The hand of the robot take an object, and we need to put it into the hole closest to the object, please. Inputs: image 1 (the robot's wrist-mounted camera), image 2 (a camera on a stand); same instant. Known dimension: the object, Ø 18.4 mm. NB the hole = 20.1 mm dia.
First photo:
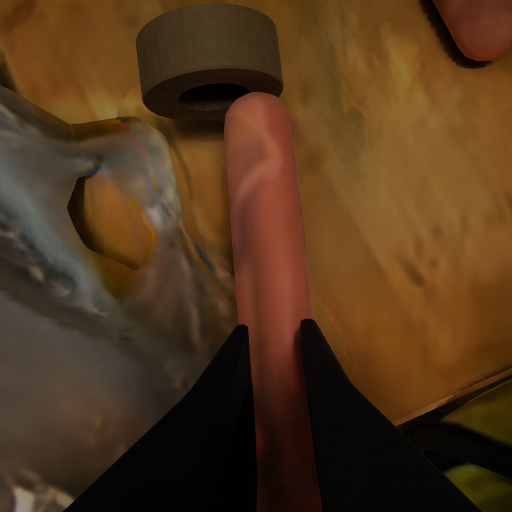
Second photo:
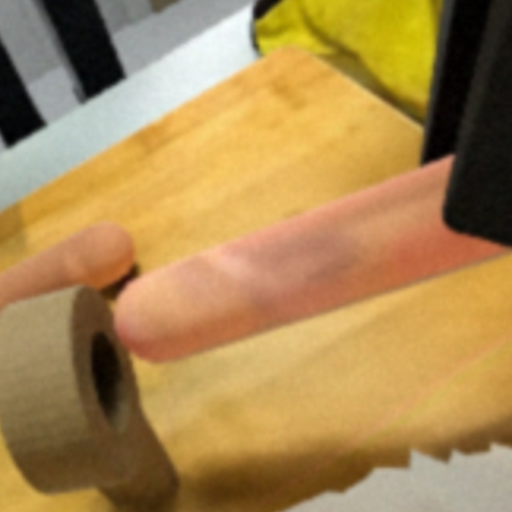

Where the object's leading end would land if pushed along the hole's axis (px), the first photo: (254, 88)
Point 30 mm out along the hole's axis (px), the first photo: (226, 204)

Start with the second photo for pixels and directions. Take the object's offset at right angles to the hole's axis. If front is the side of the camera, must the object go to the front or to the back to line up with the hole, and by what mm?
To the front, 7 mm.

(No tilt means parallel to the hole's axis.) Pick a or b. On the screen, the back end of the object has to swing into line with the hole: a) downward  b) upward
a

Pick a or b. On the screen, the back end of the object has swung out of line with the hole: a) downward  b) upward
b
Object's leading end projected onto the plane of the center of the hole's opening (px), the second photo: (110, 334)
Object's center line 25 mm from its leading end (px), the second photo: (234, 291)
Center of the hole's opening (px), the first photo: (214, 97)
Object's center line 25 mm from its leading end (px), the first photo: (263, 183)
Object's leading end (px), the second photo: (118, 332)
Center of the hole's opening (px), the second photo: (110, 381)

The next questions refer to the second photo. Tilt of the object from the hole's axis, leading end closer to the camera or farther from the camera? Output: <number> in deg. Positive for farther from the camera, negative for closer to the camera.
6

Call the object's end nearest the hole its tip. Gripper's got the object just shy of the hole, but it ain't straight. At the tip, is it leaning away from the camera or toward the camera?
Away
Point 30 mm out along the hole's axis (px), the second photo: (264, 346)
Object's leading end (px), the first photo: (255, 95)

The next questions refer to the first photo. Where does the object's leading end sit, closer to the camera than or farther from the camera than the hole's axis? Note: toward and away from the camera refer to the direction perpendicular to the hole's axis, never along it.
Closer

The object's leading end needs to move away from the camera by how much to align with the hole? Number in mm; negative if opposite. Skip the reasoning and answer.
3
